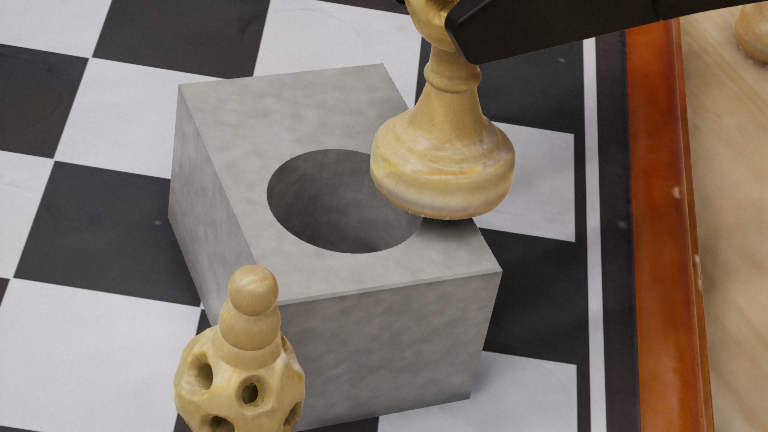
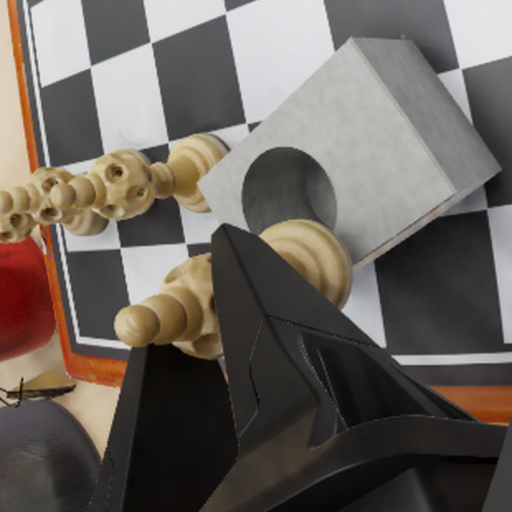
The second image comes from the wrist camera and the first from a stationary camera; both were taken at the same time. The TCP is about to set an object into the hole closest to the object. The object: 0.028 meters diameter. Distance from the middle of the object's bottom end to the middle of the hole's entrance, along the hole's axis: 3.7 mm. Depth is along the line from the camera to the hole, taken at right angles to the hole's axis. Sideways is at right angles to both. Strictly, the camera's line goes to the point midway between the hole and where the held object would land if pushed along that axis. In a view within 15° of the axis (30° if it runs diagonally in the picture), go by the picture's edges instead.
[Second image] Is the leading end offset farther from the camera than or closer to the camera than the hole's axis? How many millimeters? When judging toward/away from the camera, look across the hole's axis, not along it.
1.2 mm closer
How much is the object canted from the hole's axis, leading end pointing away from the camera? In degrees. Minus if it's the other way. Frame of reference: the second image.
+7.6
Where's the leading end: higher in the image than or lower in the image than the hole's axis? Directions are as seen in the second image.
lower
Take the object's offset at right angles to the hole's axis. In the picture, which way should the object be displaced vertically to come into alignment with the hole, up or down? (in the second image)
Up
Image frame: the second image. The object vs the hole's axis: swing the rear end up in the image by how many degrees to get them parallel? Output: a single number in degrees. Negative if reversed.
-2.4
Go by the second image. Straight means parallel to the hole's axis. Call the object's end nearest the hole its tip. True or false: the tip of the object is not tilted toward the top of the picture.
True
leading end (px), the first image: [440, 182]
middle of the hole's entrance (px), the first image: [345, 199]
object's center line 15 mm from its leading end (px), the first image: [448, 116]
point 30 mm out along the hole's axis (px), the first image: [366, 76]
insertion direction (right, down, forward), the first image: [-0.14, 0.75, 0.65]
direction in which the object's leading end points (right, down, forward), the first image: [-0.08, 0.83, 0.56]
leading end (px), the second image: [306, 271]
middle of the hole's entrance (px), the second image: [286, 204]
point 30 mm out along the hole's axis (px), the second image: [211, 226]
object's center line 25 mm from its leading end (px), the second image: [255, 291]
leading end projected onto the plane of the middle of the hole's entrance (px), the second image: [314, 268]
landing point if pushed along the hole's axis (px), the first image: [437, 197]
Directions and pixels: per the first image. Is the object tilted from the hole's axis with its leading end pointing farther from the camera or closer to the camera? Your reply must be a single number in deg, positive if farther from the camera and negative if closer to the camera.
-6.7
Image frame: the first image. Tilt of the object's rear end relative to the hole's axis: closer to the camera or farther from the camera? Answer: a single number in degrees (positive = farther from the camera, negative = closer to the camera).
+6.7
